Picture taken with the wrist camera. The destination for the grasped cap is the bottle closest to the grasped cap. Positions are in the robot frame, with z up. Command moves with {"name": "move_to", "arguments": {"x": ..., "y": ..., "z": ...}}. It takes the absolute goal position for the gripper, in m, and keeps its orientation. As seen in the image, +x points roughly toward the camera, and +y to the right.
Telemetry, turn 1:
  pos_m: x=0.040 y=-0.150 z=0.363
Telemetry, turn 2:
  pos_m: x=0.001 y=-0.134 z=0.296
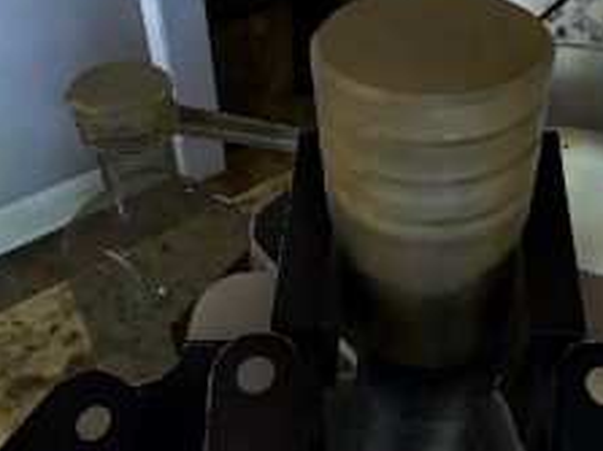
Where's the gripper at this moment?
x=0.001 y=-0.134 z=0.296
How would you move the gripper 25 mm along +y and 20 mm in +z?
{"name": "move_to", "arguments": {"x": 0.001, "y": -0.109, "z": 0.316}}
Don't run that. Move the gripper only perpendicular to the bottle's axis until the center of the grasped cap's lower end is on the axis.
{"name": "move_to", "arguments": {"x": -0.002, "y": -0.131, "z": 0.296}}
